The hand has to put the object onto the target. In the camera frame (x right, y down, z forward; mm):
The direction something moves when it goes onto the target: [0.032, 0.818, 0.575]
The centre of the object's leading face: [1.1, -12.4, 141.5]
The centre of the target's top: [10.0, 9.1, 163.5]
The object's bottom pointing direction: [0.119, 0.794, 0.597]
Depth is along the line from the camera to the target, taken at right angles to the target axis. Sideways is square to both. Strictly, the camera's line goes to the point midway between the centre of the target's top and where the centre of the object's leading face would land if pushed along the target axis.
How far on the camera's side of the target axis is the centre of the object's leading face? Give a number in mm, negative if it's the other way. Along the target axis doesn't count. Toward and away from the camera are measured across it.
5.8
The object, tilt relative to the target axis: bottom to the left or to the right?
Right
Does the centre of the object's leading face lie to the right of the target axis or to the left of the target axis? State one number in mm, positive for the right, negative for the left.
-7.8
